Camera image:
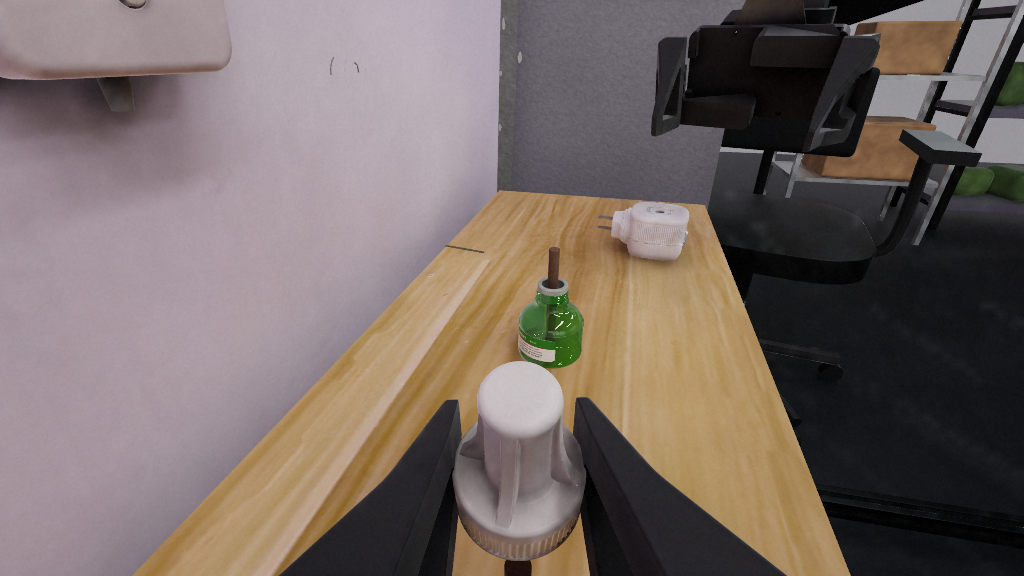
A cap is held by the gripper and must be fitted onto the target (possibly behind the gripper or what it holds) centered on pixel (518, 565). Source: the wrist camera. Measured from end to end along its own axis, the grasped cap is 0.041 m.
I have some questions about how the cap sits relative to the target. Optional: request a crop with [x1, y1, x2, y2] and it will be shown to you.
[350, 326, 600, 576]
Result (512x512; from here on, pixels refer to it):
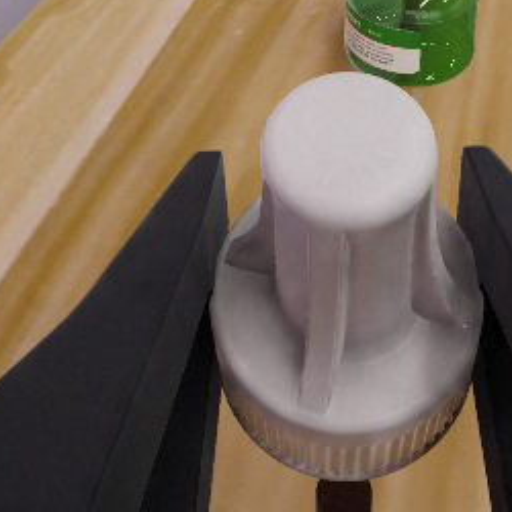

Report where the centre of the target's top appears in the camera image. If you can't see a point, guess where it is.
(344, 489)

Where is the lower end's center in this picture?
(345, 337)

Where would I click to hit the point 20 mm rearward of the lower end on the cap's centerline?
(346, 255)

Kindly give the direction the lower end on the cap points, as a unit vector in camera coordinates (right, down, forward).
[0.00, 0.72, 0.69]

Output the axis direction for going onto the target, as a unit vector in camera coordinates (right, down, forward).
[0.00, 0.88, 0.47]

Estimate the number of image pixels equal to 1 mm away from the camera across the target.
8.0

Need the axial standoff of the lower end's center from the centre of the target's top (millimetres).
26.5 mm

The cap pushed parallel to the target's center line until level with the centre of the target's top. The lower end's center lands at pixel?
(344, 476)

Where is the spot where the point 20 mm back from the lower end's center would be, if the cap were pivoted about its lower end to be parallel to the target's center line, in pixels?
(346, 209)

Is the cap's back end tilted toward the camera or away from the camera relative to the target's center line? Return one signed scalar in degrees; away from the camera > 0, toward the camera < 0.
-16

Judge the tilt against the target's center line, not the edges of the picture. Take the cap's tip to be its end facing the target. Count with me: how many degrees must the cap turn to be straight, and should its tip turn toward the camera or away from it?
16 degrees, toward the camera.

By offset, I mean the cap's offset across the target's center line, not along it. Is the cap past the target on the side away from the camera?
Yes

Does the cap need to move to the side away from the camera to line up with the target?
No
